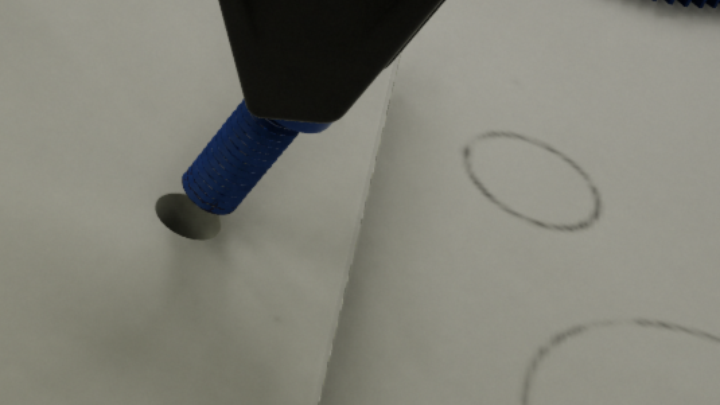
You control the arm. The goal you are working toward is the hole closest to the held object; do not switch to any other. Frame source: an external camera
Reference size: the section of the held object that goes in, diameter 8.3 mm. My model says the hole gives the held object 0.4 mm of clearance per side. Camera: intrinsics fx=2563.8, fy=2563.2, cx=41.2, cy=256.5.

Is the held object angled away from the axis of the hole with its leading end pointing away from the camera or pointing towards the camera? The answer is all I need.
Away
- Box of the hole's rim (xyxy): [156, 193, 220, 238]
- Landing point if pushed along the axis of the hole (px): [199, 214]
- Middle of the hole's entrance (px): [188, 215]
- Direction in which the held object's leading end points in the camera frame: [-0.46, 0.59, 0.66]
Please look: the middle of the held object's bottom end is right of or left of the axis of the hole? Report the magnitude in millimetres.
Right, 1.1 mm
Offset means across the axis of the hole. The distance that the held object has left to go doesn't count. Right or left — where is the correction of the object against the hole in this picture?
Left
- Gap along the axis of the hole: 3.9 mm
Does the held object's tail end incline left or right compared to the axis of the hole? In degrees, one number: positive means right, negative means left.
11
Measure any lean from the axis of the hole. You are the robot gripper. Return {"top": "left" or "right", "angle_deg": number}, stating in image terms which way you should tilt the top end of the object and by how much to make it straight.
{"top": "left", "angle_deg": 11}
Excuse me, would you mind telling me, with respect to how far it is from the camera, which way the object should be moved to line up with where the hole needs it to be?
Nearer the camera
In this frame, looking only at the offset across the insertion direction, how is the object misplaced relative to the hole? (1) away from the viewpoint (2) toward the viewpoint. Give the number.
1
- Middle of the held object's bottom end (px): [209, 192]
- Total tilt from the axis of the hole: 12°
